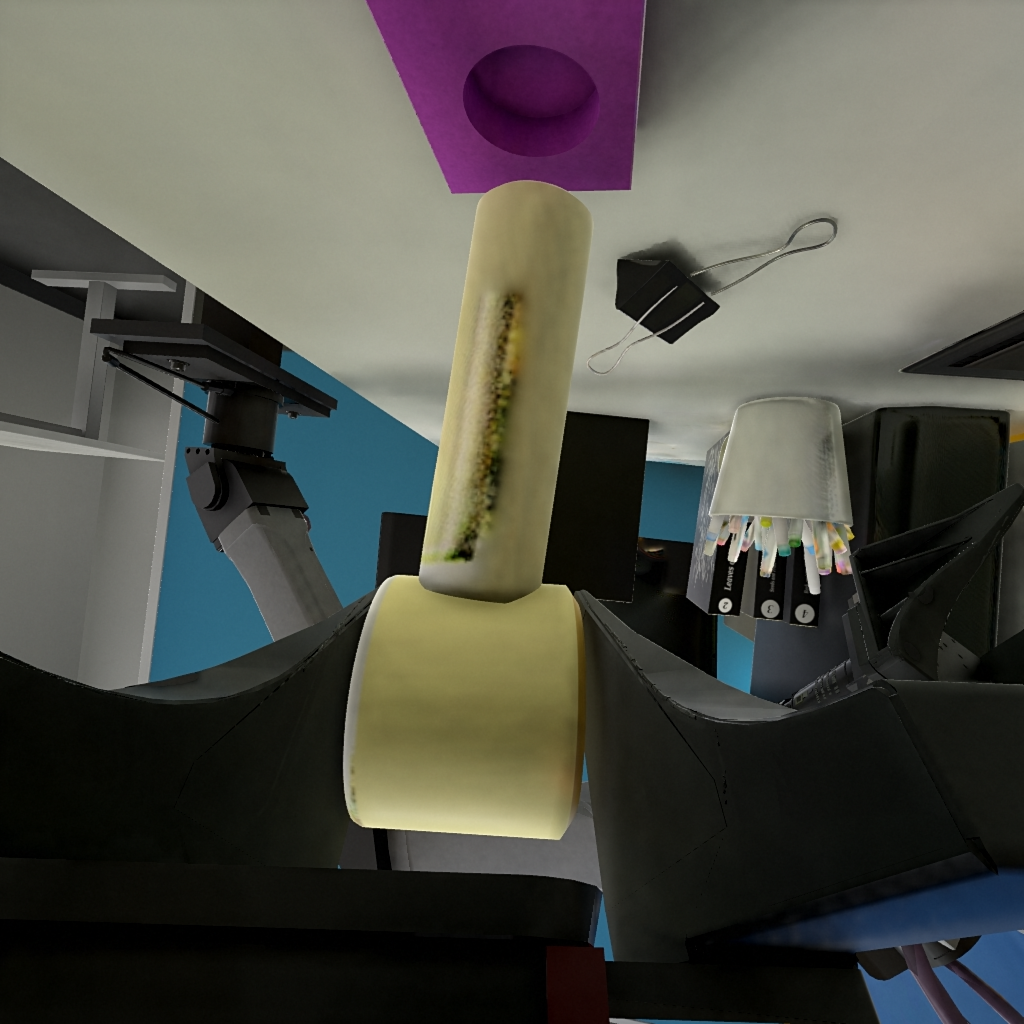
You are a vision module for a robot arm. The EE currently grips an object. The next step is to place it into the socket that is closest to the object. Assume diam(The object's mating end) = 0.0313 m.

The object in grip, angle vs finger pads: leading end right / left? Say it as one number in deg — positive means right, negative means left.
4
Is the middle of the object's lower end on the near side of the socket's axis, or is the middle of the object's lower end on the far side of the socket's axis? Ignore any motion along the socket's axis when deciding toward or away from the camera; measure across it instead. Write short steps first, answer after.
Leading end at [533, 212], socket at [530, 108]
Gap along the axis ≈ 24.4 mm
Pushed straight in, it lands at [542, 122]
Its miss has a component of 13.4 px to the far side
Scale that way ≈ 3.04 px/mm
Offset = 13.4 / 3.04 = 4.4 mm
So: Far side
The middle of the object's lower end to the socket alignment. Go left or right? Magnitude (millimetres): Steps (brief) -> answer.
Leading end at [533, 212], socket at [530, 108]
Gap along the axis ≈ 24.4 mm
Pushed straight in, it lands at [542, 122]
Its miss has a component of 12.8 px right
Scale that way ≈ 3.85 px/mm
Offset = 12.8 / 3.85 = 3.3 mm
So: Left, 3.3 mm
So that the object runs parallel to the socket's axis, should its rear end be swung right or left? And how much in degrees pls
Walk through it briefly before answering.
Leading end at [533, 212]
50 mm back along its center line: [513, 400]
If it were straight, that would be at [514, 400]
The difference has a component of 1.2 px left
At about 3.85 px/mm, that's 1.2 / 3.85 = 0.3 mm
Its rear end leans asin(0.3 / 50) = 0° that way
So: 0 degrees
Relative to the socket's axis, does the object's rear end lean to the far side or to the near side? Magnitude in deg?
0 degrees
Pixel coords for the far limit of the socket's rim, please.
[526, 156]
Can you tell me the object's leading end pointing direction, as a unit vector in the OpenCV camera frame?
[0.10, -0.99, 0.03]
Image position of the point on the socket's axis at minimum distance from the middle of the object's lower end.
[521, 201]
